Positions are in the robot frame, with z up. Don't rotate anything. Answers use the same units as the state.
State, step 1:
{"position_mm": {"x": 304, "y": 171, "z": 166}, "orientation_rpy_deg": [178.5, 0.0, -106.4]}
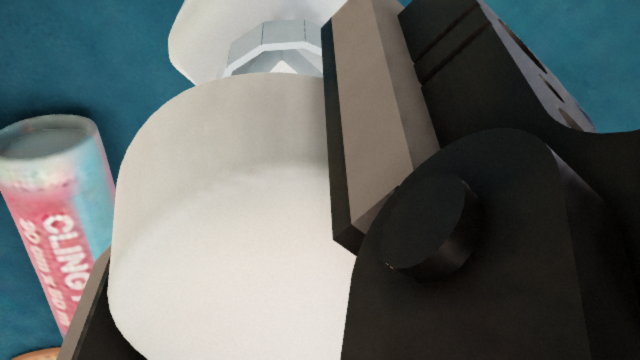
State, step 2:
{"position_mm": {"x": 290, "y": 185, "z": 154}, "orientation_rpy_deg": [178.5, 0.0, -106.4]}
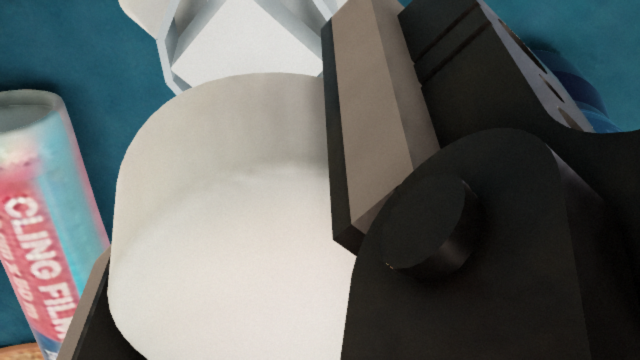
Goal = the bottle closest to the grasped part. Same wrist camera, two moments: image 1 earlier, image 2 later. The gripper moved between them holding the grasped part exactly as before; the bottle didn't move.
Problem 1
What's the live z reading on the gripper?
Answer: 154 mm
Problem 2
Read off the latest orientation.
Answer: [178.5, 0.0, -106.4]
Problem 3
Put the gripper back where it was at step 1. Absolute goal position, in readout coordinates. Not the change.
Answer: {"x": 304, "y": 171, "z": 166}
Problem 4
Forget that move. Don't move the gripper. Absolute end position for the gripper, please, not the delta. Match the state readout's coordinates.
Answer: {"x": 290, "y": 185, "z": 154}
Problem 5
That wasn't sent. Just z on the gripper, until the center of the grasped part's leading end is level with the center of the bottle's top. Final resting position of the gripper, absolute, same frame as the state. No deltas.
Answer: {"x": 290, "y": 185, "z": 109}
